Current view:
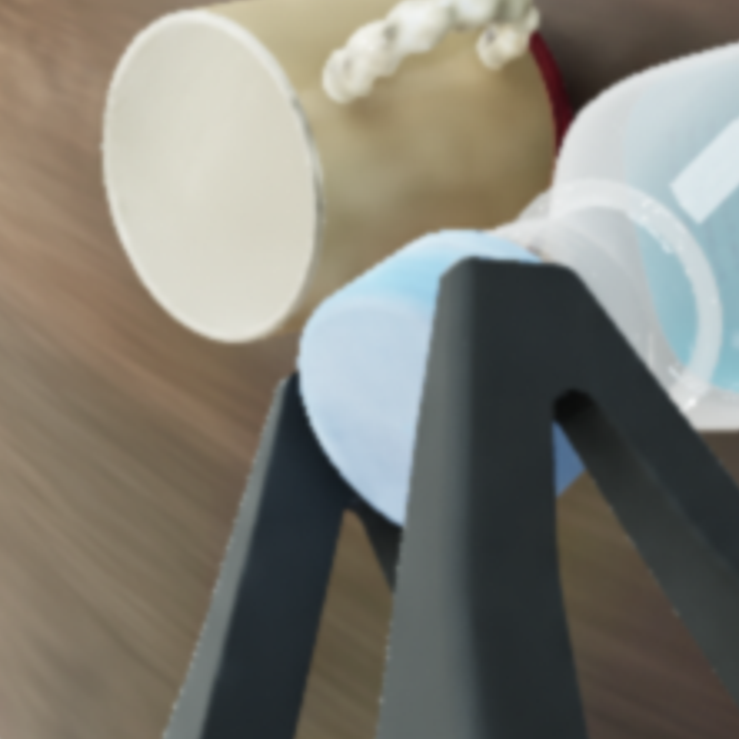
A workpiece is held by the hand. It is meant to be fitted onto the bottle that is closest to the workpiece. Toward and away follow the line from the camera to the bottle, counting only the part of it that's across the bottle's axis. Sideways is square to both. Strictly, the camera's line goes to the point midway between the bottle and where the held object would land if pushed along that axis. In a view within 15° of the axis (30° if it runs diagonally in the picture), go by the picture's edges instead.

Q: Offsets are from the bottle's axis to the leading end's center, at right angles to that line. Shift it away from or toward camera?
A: Away

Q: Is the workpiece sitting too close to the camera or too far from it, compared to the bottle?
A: Too close

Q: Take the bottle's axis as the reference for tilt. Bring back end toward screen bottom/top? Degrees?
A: Toward screen top, 12°
